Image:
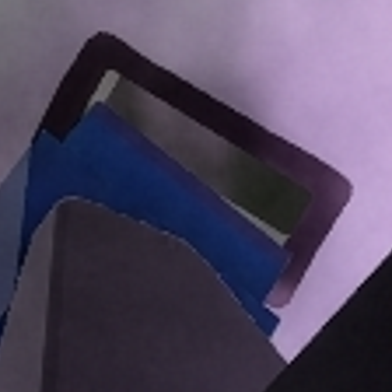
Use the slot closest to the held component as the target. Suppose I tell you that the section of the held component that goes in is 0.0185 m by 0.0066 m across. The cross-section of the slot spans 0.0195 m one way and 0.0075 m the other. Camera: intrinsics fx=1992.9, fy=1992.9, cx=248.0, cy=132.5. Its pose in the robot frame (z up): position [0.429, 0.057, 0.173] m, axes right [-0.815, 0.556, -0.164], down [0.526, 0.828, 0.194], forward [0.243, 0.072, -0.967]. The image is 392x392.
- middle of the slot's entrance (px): (188, 168)
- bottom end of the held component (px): (172, 205)
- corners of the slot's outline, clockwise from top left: (107, 65), (316, 193), (268, 270), (62, 143)
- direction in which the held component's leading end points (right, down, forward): [0.30, -0.43, 0.85]
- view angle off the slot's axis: 17 degrees
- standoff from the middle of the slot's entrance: 9.5 mm
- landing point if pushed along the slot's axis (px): (196, 178)
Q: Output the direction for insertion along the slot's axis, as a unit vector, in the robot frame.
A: [0.00, 0.00, -1.00]
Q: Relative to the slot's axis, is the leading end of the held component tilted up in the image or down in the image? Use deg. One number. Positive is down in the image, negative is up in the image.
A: -14
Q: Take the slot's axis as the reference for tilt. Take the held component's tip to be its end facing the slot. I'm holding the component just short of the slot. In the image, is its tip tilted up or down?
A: Up
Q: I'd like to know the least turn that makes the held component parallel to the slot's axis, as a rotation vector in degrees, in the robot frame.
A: [7, -15, 0]
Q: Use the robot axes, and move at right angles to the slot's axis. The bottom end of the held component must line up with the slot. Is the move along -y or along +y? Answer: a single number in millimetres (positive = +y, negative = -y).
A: -1.0
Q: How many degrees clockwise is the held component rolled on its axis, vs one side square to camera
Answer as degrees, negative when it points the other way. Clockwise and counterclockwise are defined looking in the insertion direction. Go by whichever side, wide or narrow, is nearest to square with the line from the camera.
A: 3
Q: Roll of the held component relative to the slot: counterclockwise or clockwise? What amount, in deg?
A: clockwise, 9 degrees
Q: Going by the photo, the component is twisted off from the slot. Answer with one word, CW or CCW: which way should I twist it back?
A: CCW
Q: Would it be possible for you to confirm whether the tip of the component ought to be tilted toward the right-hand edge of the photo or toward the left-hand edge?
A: It ought to be tilted toward the left-hand edge.
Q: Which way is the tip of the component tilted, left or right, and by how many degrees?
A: Right, 8 degrees
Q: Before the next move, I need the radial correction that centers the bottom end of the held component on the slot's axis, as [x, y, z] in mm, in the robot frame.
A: [0.1, -1.0, 0.0]
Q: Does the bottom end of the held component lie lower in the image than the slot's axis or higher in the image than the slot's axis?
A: lower
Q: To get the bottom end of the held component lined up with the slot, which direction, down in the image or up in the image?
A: up
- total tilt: 17 degrees
